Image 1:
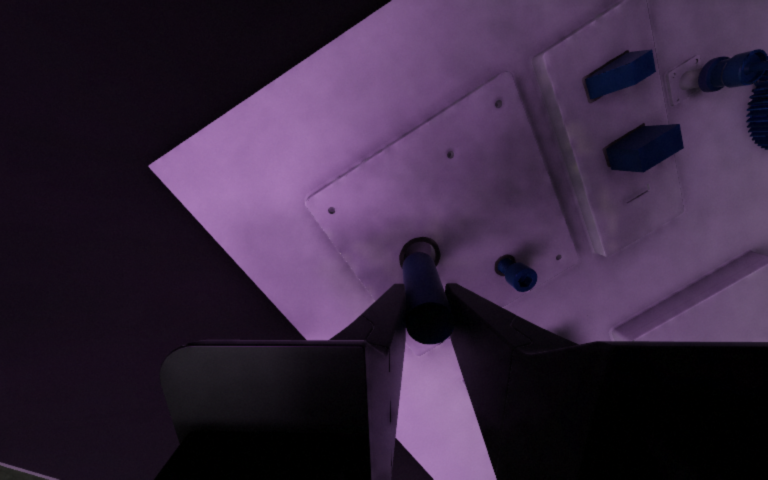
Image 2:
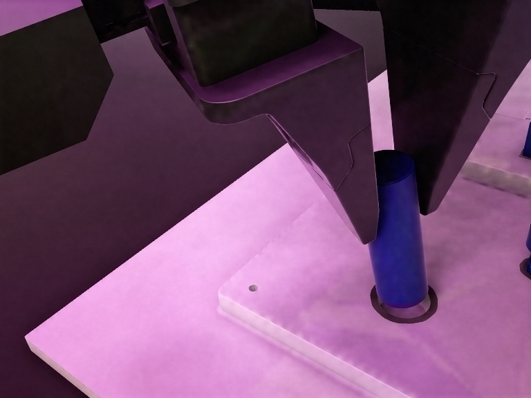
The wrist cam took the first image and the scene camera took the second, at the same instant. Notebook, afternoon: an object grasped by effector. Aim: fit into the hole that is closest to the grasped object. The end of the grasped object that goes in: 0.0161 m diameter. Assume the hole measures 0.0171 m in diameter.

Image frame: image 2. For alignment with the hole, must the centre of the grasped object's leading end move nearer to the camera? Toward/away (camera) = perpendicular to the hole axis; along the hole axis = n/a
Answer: no

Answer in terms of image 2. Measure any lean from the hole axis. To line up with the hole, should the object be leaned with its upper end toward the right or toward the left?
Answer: Its upper end should be leaned toward the right.

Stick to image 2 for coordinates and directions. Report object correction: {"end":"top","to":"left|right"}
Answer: {"end":"top","to":"right"}

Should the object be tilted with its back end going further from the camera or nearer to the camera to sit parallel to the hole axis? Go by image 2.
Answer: further

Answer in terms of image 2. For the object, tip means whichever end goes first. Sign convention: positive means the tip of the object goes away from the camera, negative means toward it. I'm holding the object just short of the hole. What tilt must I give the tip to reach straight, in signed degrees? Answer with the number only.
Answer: -4

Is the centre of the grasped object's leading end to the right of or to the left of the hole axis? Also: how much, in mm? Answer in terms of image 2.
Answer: left, 0.8 mm

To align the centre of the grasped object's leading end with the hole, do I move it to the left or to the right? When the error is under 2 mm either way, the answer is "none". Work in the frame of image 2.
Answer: none
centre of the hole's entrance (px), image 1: [419, 257]
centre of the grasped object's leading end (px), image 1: [418, 266]
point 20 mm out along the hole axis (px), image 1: [431, 273]
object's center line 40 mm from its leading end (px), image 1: [427, 309]
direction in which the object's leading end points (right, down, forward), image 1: [0.04, -0.29, 0.96]
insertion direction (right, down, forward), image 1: [-0.14, -0.32, 0.94]
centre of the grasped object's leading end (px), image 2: [402, 289]
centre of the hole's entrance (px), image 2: [403, 298]
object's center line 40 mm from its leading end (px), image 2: [388, 193]
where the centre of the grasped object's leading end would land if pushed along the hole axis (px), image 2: [400, 305]
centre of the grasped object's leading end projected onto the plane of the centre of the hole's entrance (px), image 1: [415, 261]
